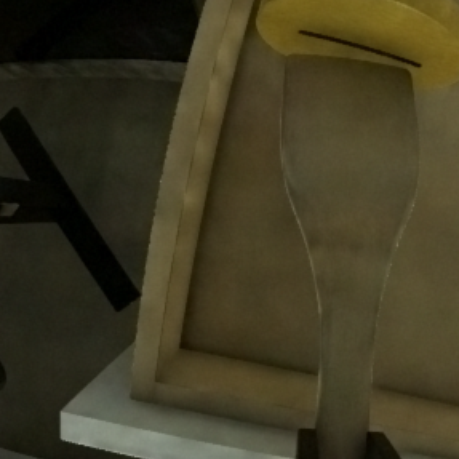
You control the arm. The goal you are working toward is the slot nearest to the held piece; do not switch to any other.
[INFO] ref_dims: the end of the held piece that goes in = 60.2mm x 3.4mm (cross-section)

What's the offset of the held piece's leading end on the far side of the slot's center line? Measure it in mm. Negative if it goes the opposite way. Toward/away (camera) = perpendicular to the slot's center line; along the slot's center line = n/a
-2.7

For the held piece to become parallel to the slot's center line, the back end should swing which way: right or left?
Left

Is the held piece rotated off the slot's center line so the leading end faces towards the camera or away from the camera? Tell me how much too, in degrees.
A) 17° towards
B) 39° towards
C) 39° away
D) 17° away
D

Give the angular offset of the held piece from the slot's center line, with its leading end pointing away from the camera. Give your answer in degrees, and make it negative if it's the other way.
17
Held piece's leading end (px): [349, 59]
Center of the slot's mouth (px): [361, 47]
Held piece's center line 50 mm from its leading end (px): [351, 143]
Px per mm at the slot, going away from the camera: 0.8
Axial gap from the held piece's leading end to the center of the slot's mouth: 9.8 mm
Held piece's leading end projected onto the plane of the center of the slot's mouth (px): [353, 42]
